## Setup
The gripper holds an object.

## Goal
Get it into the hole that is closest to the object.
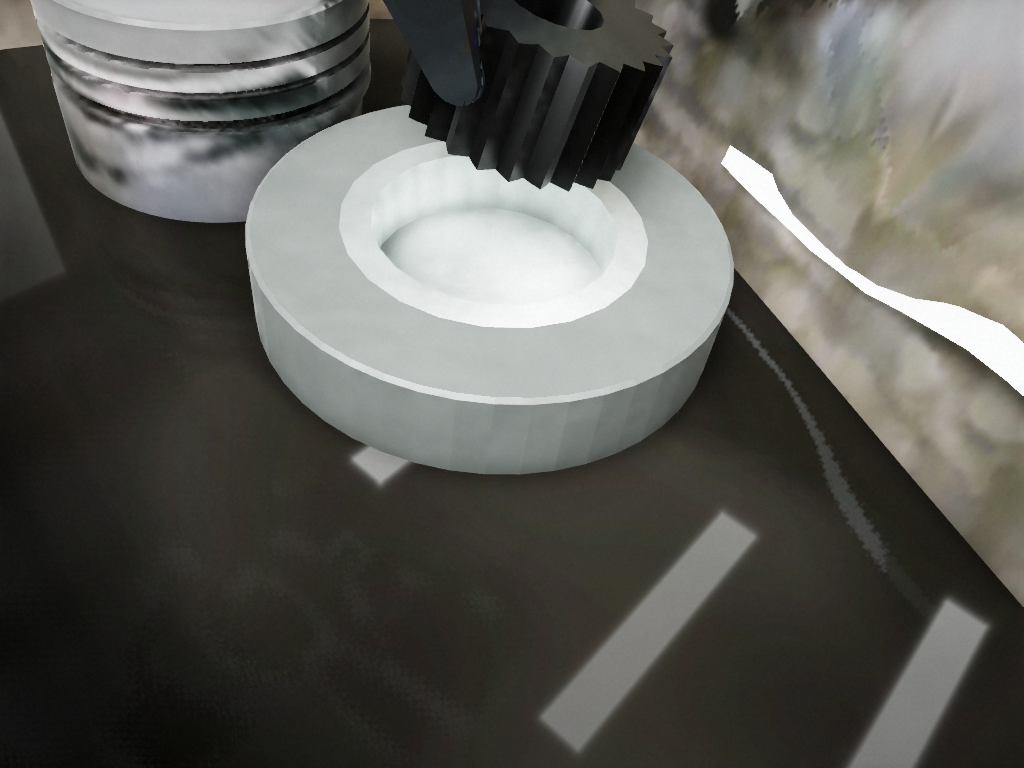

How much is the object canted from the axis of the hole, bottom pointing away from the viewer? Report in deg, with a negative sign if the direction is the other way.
-3

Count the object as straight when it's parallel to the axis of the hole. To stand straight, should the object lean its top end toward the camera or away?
toward
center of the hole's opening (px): [495, 222]
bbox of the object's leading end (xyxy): [400, 60, 622, 191]

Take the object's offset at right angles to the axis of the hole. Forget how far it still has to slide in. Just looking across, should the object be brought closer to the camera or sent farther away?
closer

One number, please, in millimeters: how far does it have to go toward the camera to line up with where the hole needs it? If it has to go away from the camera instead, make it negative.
+7.2 mm
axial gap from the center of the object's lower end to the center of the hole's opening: 15.9 mm
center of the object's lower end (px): [514, 121]

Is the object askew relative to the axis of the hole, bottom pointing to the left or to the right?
left

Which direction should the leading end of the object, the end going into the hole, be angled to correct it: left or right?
right
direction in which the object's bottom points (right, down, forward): [-0.31, 0.68, 0.66]
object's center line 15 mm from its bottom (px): [543, 37]
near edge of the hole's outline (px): [485, 303]
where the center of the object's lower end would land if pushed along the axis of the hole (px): [504, 199]
